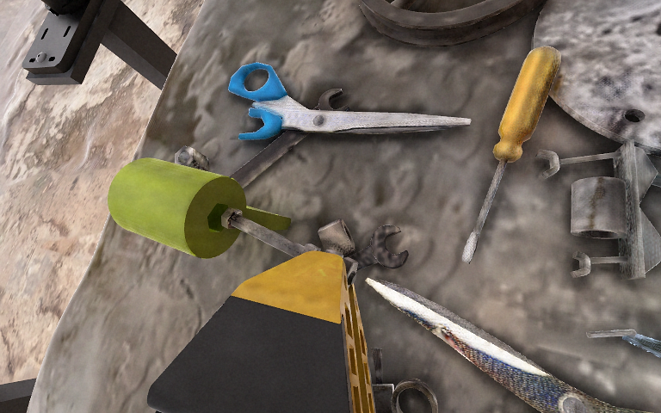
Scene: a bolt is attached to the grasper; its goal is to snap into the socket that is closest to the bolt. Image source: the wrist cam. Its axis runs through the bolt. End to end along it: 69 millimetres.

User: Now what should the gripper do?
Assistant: Tilt the bolt's rear end 8 deg up in the image, pivoting on its leading end. Shift the bolt 0.2 cm down in the image and 0.3 cm towards the camera. Then slide it straight in.

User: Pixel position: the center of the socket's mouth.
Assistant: (219, 218)

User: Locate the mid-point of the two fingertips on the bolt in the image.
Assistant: (333, 263)

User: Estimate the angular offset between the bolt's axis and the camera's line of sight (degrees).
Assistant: 52

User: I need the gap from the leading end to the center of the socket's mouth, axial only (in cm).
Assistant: 0.3

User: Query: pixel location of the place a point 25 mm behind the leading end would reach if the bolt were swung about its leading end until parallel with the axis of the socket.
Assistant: (271, 229)

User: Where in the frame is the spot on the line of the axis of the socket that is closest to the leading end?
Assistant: (223, 219)

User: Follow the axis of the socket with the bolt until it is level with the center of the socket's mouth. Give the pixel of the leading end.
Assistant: (224, 215)

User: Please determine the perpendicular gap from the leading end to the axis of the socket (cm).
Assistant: 0.4
